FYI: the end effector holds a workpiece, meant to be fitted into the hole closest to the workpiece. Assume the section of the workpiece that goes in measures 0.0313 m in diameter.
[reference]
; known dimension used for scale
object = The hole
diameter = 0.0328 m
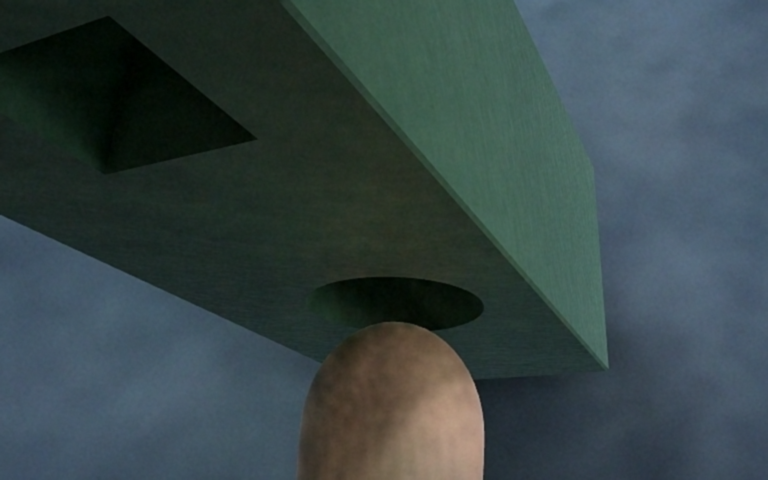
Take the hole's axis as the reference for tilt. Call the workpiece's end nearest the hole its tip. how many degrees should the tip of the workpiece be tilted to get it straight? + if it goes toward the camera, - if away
-4°
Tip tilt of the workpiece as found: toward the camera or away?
As found, the tip is tilted 4° toward the camera.
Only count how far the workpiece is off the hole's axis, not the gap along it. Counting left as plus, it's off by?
-0.7 mm
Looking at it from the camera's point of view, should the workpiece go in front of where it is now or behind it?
behind
